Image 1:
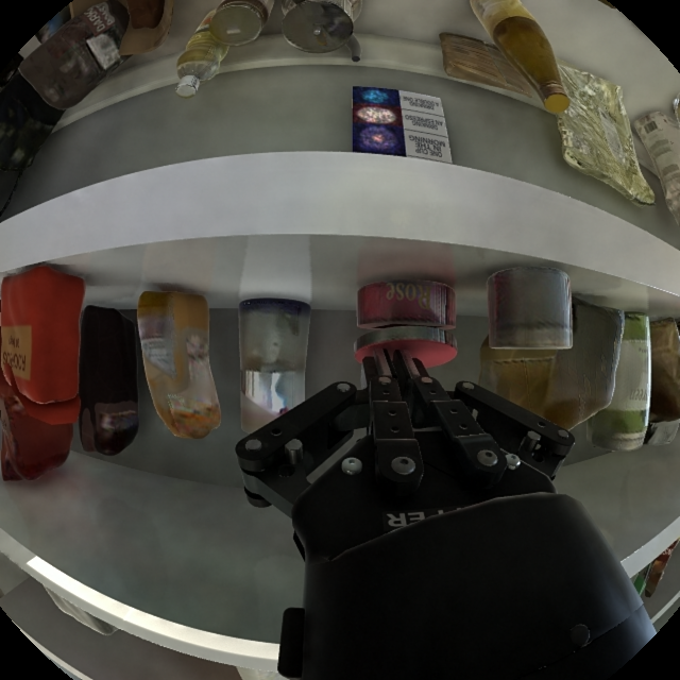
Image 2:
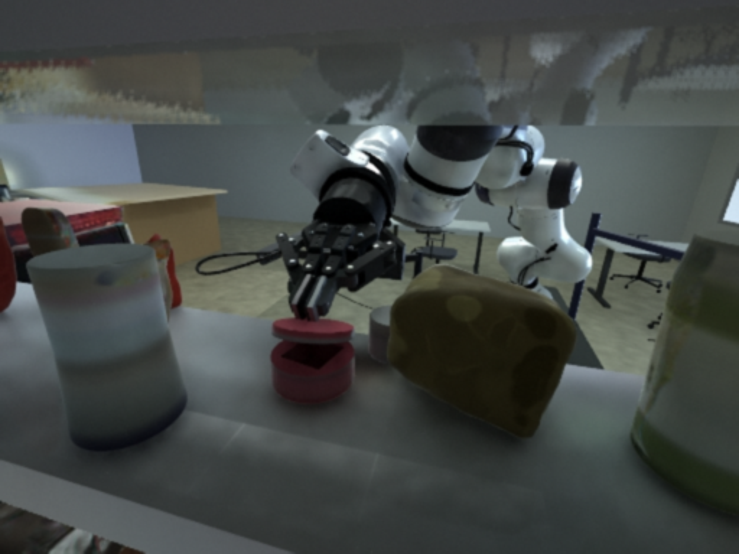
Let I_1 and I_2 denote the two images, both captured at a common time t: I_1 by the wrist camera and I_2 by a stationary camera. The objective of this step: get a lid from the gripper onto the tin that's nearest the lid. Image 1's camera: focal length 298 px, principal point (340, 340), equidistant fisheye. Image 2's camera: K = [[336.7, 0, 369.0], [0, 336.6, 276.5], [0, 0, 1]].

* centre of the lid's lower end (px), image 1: (405, 345)
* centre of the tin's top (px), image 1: (406, 327)
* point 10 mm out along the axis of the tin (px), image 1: (406, 342)
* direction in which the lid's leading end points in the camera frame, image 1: [0.03, -0.94, 0.34]
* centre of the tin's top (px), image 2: (313, 351)
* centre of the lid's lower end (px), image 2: (313, 334)
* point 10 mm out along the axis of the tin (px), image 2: (312, 340)
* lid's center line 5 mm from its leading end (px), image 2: (314, 328)
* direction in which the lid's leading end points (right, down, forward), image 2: [-0.08, 1.00, 0.02]
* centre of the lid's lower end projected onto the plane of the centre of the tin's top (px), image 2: (313, 347)
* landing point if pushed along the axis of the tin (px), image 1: (405, 326)

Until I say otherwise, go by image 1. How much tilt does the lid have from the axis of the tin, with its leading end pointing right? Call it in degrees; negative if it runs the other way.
-3.1

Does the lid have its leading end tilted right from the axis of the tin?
no

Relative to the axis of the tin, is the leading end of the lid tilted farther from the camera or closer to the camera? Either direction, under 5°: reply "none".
farther

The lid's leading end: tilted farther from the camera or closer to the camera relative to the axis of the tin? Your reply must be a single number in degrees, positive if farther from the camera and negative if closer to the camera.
17.2

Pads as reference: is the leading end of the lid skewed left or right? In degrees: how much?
Unclear from this view: probably between 24.0° left and 35.0° right. A closer look or another angle would help.

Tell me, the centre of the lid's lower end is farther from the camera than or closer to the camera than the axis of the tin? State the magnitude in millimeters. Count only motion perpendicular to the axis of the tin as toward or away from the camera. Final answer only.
6 mm closer

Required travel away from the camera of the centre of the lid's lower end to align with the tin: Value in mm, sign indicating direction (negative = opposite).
6

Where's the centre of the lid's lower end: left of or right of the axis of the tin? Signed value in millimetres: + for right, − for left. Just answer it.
0

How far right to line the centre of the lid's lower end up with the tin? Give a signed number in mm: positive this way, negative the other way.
0
